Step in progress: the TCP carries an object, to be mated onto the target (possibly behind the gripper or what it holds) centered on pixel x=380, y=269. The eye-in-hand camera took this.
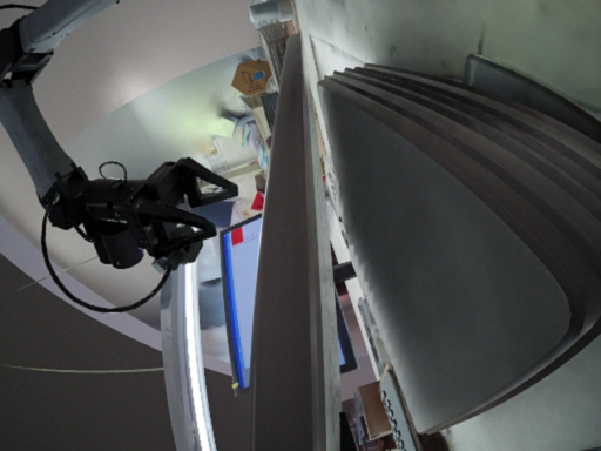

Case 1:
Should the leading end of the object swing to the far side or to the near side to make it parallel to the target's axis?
far side
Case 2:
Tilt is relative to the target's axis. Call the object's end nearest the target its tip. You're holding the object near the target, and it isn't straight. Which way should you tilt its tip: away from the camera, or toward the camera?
away
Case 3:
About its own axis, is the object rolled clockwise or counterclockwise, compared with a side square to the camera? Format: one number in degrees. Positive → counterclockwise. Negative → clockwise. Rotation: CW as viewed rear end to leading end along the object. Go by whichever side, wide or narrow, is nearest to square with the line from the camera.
28
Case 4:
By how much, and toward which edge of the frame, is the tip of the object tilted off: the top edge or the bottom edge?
12° toward the bottom edge
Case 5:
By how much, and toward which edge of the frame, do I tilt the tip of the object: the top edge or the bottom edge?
12° toward the top edge
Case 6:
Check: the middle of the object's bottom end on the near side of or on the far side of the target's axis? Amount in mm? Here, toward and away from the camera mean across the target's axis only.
Can't tell exactly from this view: probably between 29.0 mm to the near side and 13.0 mm to the near side. I'd look again from closer, or from another side.
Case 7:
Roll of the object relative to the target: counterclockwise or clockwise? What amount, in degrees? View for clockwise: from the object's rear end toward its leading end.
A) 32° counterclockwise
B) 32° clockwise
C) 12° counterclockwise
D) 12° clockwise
D
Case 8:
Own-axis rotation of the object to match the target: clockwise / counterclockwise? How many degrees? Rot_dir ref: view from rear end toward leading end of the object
counterclockwise, 12°
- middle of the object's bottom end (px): [331, 271]
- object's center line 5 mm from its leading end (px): [323, 272]
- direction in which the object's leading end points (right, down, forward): [0.99, -0.10, -0.11]
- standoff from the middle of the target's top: 32.8 mm
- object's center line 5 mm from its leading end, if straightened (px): [323, 274]
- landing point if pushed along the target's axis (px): [383, 254]
